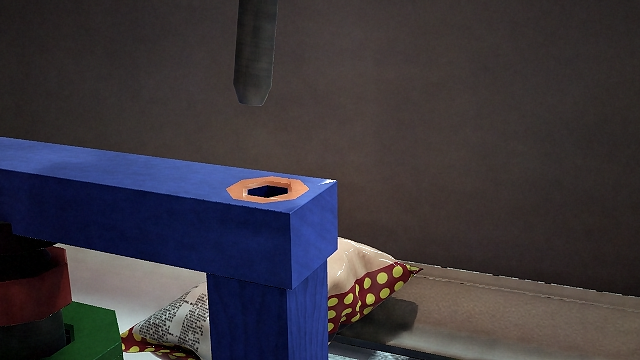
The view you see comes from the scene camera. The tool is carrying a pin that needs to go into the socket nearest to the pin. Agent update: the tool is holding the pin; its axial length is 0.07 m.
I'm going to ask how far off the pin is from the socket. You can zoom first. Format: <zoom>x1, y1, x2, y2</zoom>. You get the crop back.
<zoom>110, 0, 470, 360</zoom>
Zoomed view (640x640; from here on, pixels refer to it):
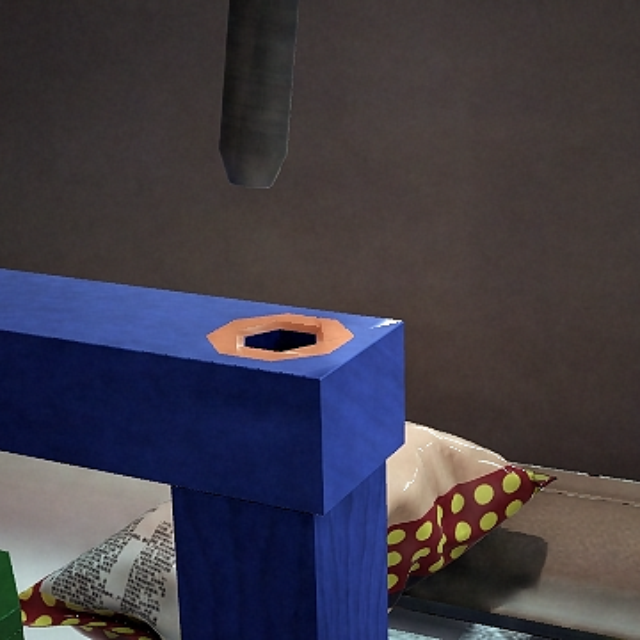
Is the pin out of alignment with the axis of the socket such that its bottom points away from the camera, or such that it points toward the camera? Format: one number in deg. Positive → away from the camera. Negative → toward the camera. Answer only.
-4
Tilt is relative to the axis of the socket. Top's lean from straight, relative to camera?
4° away from the camera.
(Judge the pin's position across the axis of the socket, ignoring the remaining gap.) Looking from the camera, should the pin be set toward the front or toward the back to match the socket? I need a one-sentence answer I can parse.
It should be set toward the back.
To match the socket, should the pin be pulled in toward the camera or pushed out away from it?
Pushed out
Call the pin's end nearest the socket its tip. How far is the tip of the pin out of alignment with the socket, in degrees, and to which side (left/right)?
7 degrees, left
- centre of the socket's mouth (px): (280, 336)
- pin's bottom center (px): (250, 185)
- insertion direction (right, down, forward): [0.01, 0.95, 0.31]
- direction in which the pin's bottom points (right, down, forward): [-0.10, 0.97, 0.23]
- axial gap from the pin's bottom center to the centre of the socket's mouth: 26.1 mm
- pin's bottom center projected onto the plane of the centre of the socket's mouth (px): (257, 351)
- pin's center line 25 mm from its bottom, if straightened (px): (243, 12)
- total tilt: 8°
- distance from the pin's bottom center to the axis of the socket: 8.1 mm
